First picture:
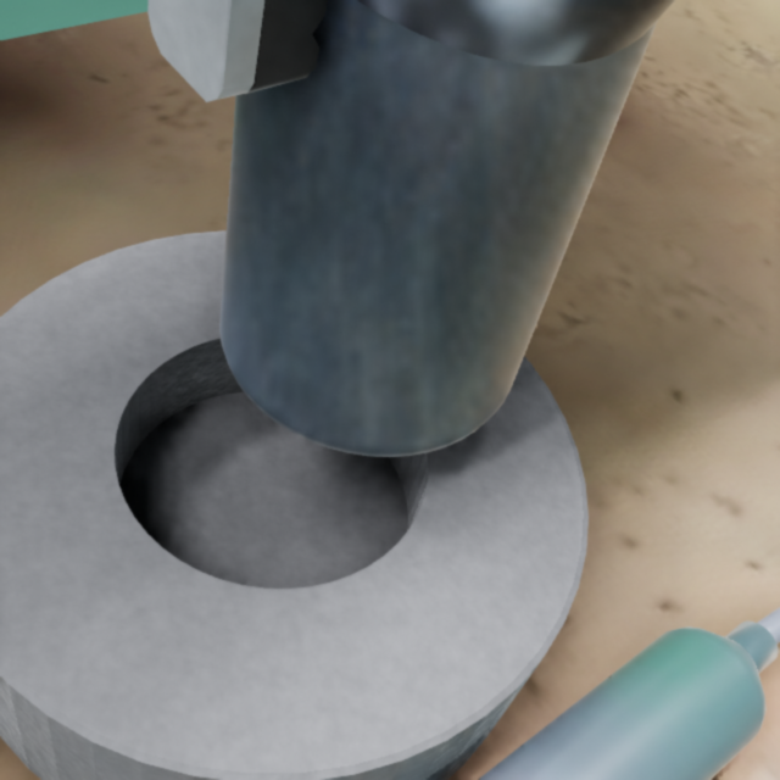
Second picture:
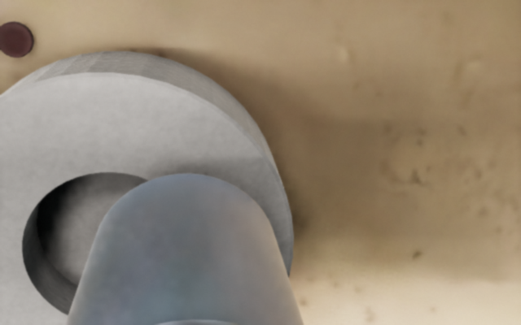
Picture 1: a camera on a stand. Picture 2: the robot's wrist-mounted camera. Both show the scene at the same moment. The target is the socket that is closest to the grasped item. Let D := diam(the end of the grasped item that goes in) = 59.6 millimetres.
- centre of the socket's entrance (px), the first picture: [276, 448]
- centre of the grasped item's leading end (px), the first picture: [367, 347]
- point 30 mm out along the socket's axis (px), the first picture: [293, 346]
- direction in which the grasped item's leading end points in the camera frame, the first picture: [-0.18, 0.66, 0.73]
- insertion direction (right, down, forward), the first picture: [-0.19, 0.63, 0.75]
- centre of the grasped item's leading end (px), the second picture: [186, 254]
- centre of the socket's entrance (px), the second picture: [113, 253]
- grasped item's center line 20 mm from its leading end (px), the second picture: [186, 284]
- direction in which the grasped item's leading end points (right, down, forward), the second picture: [-0.12, -0.31, 0.94]
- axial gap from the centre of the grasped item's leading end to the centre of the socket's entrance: 10.2 mm
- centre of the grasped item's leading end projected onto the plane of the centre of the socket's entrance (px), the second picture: [186, 239]
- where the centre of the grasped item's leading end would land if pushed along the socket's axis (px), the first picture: [359, 379]
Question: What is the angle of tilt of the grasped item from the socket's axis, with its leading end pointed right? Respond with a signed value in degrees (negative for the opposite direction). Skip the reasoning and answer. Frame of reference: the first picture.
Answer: 1
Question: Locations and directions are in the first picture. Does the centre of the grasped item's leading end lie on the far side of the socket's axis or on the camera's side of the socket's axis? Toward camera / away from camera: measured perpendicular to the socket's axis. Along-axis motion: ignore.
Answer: far side
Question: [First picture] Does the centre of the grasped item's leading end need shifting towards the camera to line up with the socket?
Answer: yes
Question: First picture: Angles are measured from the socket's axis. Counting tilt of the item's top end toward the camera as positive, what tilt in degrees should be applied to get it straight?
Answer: 2°
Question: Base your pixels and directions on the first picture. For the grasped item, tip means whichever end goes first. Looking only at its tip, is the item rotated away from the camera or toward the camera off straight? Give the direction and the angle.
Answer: Toward the camera, 2°
